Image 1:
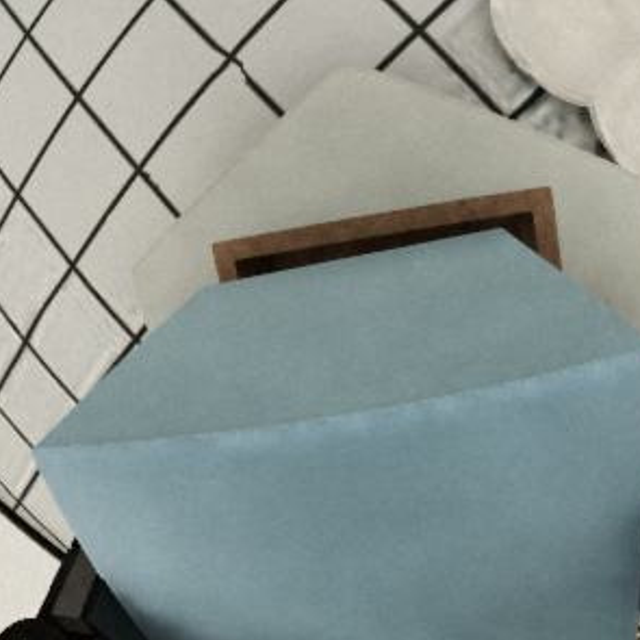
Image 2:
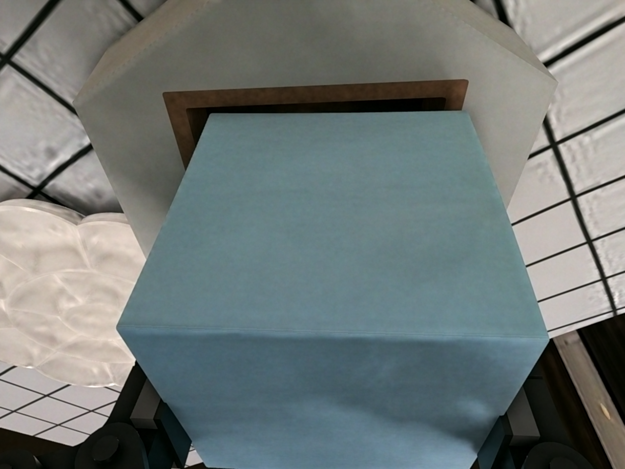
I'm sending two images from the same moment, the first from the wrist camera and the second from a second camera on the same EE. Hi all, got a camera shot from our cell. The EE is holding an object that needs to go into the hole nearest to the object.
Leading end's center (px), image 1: (379, 395)
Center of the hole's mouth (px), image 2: (318, 198)
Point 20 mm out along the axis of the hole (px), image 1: (399, 416)
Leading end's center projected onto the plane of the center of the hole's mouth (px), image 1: (381, 385)

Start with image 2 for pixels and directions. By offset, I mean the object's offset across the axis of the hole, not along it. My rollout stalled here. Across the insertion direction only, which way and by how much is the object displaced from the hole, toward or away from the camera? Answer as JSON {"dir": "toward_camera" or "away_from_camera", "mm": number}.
{"dir": "toward_camera", "mm": 0.8}

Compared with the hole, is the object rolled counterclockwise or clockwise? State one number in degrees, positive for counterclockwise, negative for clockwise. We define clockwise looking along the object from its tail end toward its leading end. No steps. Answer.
1

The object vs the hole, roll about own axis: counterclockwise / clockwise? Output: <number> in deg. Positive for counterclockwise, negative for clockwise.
1
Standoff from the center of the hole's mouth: 5.7 mm
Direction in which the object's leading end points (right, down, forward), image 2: [0.07, -0.71, 0.71]
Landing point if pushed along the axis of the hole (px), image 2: (335, 195)
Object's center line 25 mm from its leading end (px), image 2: (334, 263)

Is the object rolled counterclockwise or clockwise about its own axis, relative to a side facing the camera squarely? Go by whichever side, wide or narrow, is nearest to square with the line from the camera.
Counterclockwise

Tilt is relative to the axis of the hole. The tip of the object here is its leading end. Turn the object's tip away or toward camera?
toward

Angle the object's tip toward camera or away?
toward

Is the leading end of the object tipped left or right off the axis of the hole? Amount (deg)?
5° right
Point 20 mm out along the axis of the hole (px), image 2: (320, 241)
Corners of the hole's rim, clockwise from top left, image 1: (232, 260), (533, 210), (556, 472), (300, 501)

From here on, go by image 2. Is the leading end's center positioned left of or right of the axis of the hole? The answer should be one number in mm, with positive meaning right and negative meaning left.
6.1
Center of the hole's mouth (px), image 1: (404, 377)
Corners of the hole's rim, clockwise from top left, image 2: (185, 107), (446, 97), (411, 262), (228, 269)
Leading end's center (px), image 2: (336, 206)
